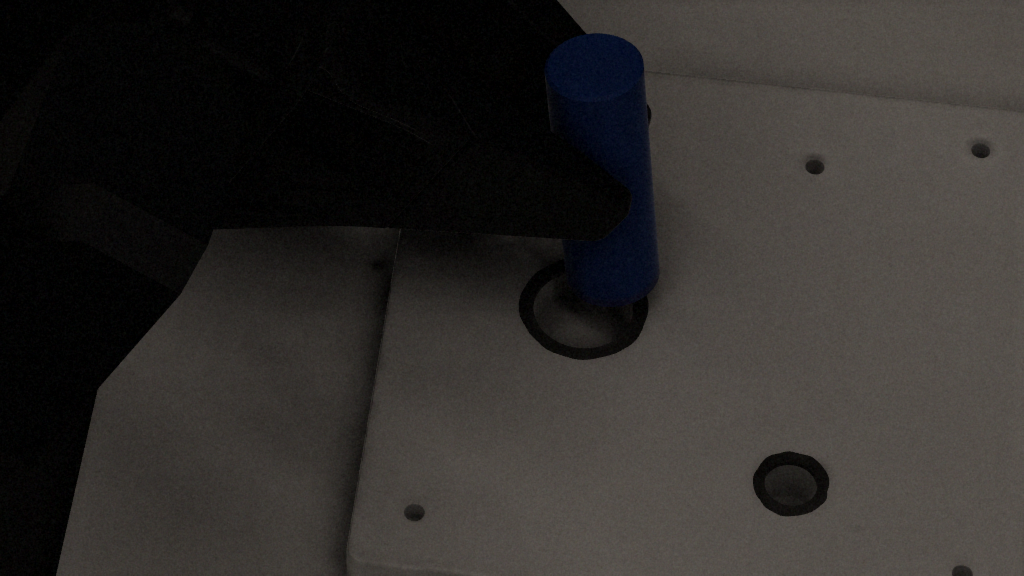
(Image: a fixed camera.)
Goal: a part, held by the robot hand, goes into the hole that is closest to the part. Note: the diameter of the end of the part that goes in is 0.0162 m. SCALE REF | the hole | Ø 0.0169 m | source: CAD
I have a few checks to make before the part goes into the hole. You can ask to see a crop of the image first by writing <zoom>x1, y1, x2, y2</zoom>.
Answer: <zoom>350, 0, 820, 470</zoom>
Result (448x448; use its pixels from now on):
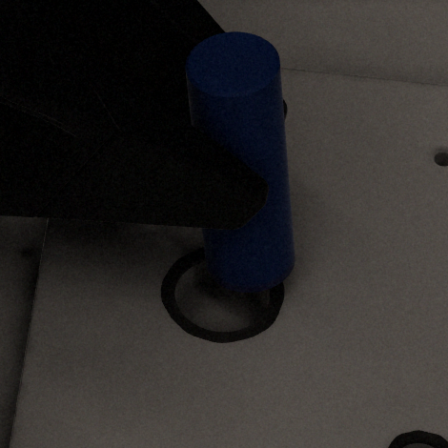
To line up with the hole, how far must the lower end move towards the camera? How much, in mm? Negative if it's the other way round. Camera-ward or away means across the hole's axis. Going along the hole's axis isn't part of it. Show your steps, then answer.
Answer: Lower end at (250, 261), hole at (222, 293)
Gap along the axis ≈ 2.5 mm
Pushed straight in, it lands at (249, 270)
Its miss has a component of 25.7 px farther from the camera
Scale that way ≈ 4.39 px/mm
Offset = 25.7 / 4.39 = 5.9 mm
So: 5.9
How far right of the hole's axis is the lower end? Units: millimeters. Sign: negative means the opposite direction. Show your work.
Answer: Lower end at (250, 261), hole at (222, 293)
Gap along the axis ≈ 2.5 mm
Pushed straight in, it lands at (249, 270)
Its miss has a component of 25.4 px right
Scale that way ≈ 5.54 px/mm
Offset = 25.4 / 5.54 = 4.6 mm
So: 4.6
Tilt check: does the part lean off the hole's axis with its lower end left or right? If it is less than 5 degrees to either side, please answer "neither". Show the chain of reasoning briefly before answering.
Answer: Lower end at (250, 261)
30 mm back along its center line: (239, 143)
If it were straight, that would be at (260, 156)
The difference has a component of 21.9 px left
At about 5.75 px/mm, that's 21.9 / 5.75 = 3.8 mm
Its tail end leans asin(3.8 / 30) = 7° that way, so its lower end points right
So: Right
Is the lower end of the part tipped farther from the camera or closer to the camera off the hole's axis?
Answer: Closer
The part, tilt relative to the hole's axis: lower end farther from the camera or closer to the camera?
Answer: Closer
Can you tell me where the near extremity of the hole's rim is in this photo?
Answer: (218, 331)
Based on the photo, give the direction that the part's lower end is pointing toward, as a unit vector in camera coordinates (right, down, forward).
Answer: [0.08, 0.69, 0.72]
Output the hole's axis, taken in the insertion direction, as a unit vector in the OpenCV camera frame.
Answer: [-0.04, 0.61, 0.79]
